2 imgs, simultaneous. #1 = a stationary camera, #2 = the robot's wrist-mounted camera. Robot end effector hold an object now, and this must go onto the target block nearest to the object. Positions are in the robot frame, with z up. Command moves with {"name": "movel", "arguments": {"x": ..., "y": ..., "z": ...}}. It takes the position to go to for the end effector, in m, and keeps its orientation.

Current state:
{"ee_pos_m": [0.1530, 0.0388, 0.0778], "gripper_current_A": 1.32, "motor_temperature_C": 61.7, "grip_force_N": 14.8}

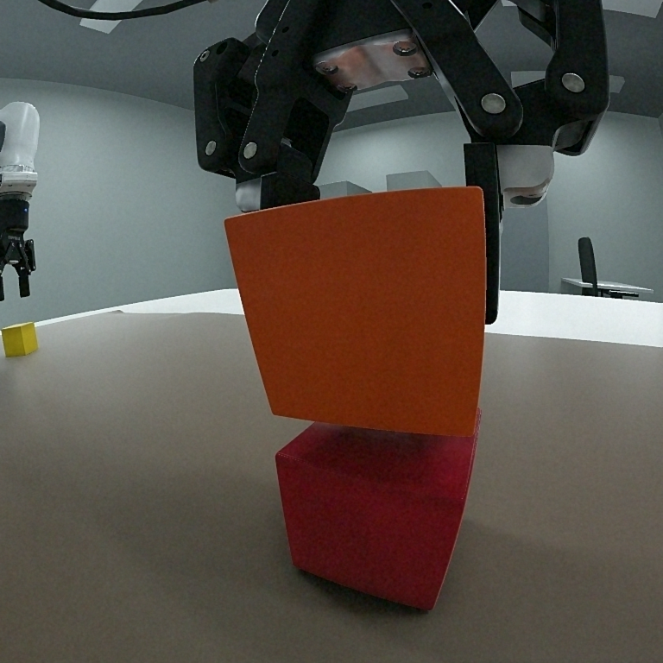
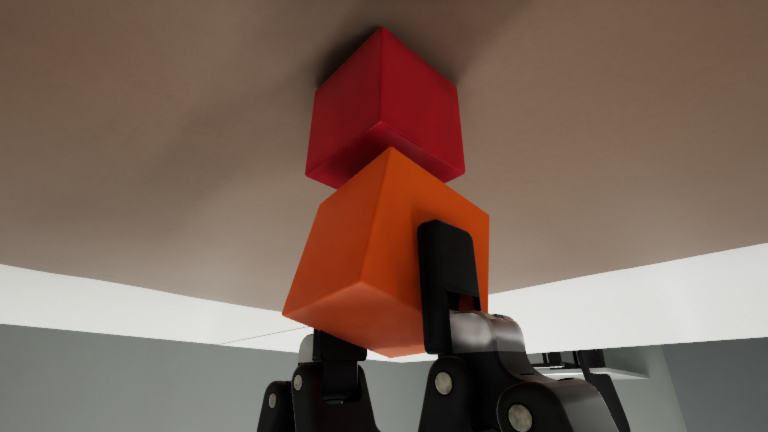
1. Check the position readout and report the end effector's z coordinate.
0.0778 m

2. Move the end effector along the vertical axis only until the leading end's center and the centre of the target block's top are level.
{"name": "movel", "arguments": {"x": 0.1530, "y": 0.0388, "z": 0.0628}}
